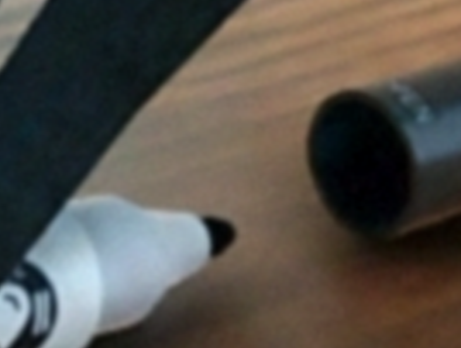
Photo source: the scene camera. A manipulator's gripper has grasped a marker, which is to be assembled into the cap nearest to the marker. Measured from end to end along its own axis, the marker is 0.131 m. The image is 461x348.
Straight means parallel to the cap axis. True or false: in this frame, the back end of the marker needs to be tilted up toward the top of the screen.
False
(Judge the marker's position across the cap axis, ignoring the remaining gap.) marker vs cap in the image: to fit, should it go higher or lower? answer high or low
high
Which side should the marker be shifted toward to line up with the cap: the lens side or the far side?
the lens side
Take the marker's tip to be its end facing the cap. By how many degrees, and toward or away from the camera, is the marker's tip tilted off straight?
10 degrees, away from the camera.
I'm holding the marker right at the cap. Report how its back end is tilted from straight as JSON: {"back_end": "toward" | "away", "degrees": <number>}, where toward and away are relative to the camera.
{"back_end": "toward", "degrees": 10}
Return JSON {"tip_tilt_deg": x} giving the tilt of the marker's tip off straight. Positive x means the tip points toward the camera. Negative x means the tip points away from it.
{"tip_tilt_deg": -10}
